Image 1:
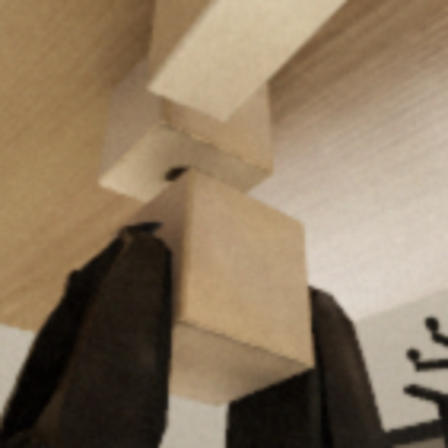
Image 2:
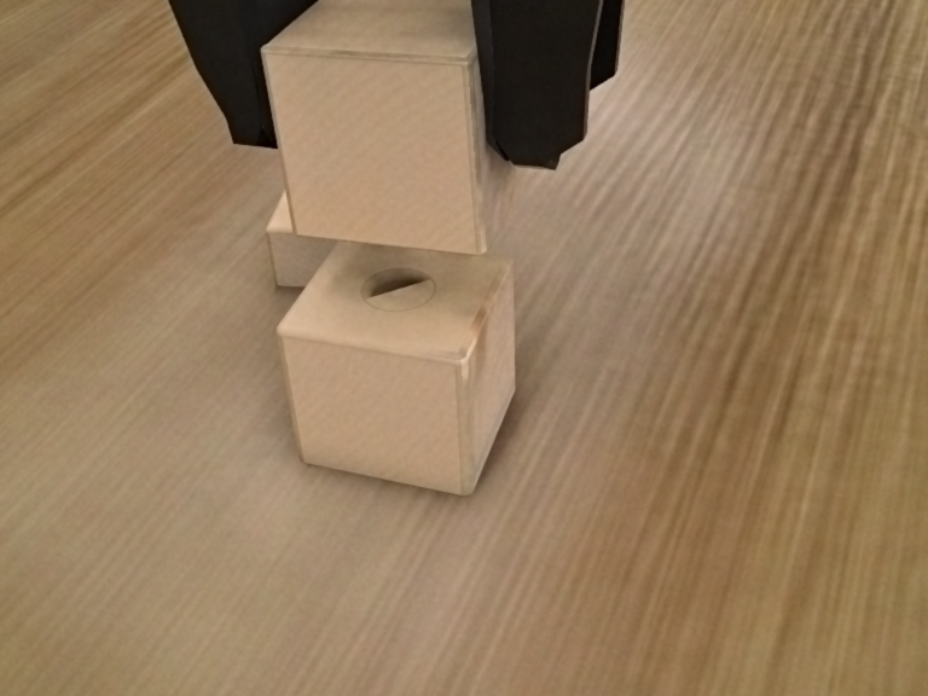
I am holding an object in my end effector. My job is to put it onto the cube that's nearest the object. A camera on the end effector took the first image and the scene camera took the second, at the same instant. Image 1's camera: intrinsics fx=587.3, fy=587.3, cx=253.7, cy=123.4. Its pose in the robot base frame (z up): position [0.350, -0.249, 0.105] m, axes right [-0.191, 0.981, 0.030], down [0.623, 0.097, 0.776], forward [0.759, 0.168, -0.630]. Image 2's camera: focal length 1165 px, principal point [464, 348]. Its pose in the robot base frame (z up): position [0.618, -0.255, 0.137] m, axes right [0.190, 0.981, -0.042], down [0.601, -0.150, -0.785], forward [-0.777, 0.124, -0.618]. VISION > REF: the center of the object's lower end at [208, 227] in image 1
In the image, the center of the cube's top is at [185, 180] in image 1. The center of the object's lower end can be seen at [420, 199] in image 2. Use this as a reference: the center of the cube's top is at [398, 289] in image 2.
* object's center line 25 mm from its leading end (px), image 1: [203, 343]
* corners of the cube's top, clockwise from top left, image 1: [93, 186], [162, 122], [278, 175], [203, 226]
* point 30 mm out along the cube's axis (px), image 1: [179, 306]
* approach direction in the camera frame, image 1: [-0.03, -0.78, 0.63]
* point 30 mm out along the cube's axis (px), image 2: [382, 120]
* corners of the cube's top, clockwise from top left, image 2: [343, 228], [517, 252], [463, 360], [270, 328]
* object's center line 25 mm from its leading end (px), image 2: [403, 45]
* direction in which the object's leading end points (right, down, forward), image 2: [0.08, 0.81, 0.58]
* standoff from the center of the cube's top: 1.4 cm
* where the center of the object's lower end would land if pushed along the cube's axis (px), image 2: [425, 272]
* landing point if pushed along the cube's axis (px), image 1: [209, 173]

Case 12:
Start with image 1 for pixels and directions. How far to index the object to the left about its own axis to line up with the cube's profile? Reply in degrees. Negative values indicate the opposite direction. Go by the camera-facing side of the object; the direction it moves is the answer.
1

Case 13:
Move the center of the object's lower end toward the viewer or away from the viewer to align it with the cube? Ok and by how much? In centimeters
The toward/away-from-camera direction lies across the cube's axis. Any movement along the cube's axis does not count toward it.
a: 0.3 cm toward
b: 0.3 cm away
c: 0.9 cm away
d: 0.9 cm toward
b

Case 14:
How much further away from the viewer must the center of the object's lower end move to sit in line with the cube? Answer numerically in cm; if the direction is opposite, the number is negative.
0.3

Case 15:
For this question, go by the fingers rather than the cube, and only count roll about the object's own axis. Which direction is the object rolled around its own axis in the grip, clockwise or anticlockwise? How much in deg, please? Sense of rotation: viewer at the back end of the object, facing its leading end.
clockwise, 2 degrees

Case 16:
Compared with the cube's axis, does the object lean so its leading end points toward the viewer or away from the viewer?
away

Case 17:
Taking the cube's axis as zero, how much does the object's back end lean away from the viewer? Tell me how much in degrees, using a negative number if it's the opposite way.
-3

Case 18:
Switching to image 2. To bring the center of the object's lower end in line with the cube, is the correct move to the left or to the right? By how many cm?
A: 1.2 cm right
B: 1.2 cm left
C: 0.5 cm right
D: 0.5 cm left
D

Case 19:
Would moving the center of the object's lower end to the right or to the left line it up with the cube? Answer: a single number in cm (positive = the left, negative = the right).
0.5
